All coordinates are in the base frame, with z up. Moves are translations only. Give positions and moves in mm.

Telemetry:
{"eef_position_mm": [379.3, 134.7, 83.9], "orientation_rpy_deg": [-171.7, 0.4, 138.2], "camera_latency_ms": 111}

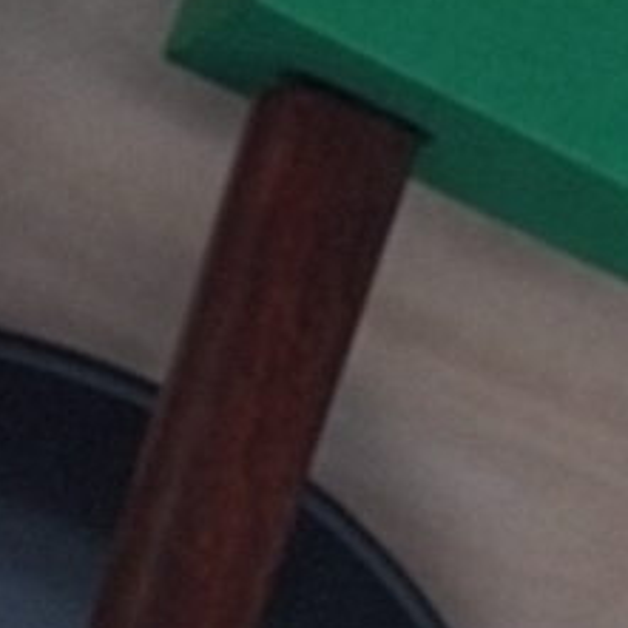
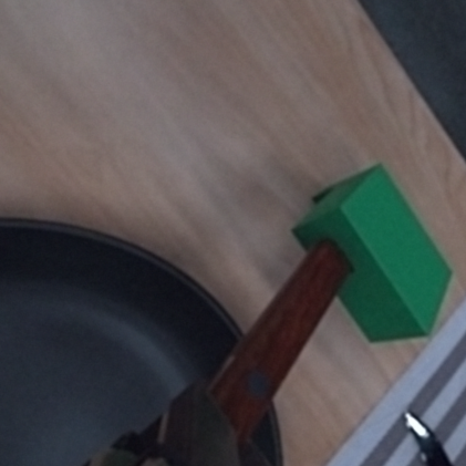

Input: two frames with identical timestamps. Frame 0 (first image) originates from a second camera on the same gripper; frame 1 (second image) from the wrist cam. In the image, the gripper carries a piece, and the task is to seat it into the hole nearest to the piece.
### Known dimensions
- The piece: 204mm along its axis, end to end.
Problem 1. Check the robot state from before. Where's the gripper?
[379.3, 134.7, 83.9]
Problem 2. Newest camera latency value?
111 ms
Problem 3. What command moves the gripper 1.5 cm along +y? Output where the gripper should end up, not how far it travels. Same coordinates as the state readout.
[379.3, 149.7, 83.9]
